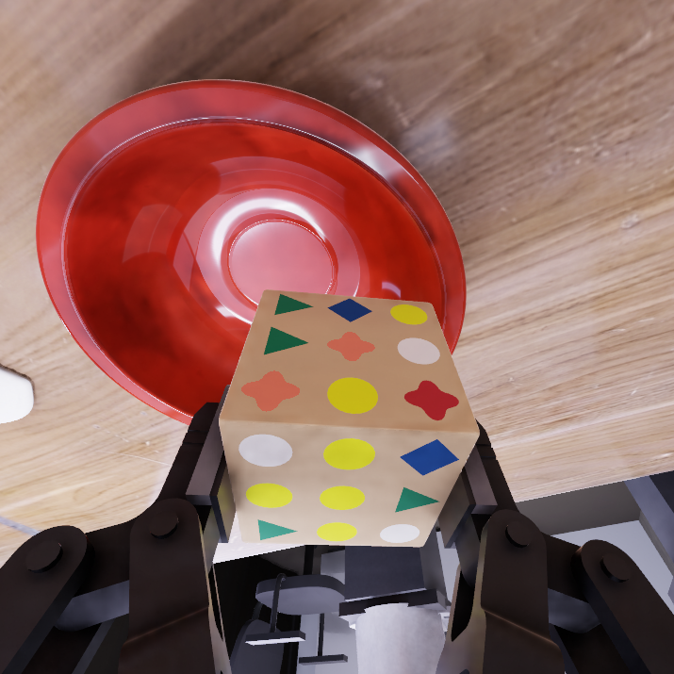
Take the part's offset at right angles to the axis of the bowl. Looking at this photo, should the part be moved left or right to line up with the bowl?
It should be moved left.

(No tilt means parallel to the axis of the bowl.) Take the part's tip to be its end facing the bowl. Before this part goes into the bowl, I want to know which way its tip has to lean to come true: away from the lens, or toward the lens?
Toward the lens
